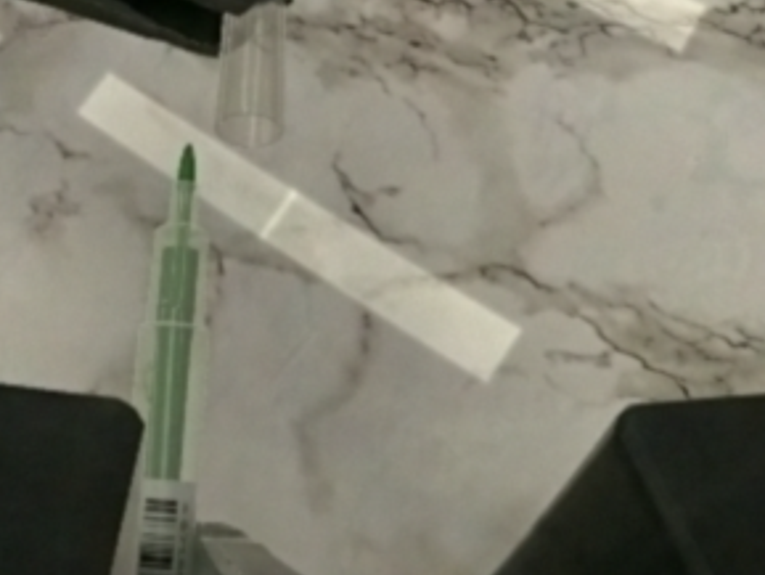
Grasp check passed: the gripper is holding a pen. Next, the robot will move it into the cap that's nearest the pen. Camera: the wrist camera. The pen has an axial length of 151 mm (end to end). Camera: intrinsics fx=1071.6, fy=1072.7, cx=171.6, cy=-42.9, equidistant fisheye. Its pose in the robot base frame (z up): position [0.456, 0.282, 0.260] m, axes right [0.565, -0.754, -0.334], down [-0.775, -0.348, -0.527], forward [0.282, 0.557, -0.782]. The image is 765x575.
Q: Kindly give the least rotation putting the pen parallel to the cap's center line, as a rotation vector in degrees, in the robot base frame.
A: [-6, 9, 3]
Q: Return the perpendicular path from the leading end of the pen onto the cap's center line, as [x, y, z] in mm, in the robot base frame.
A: [4.3, -7.0, -2.4]
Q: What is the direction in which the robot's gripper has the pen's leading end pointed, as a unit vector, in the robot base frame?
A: [0.86, 0.51, 0.08]
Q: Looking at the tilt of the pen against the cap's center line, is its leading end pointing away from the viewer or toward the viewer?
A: toward
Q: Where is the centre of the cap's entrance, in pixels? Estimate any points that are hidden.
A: (249, 130)
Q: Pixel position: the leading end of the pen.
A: (189, 142)
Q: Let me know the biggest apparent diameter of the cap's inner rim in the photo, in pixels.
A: 58
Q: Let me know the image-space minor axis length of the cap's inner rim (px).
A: 29
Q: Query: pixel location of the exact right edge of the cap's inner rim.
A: (278, 132)
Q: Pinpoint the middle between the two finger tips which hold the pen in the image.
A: (166, 486)
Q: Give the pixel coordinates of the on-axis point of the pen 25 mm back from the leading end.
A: (175, 313)
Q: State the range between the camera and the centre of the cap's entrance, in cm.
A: 15.7 cm
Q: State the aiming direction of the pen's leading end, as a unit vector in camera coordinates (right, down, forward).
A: [0.08, -0.88, 0.46]
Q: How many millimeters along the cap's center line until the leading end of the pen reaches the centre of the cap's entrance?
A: 2.5 mm
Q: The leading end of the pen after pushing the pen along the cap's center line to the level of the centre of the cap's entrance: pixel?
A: (190, 128)
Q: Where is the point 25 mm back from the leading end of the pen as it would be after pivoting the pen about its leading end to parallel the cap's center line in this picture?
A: (174, 303)
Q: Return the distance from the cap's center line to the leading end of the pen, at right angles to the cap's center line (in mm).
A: 8.6
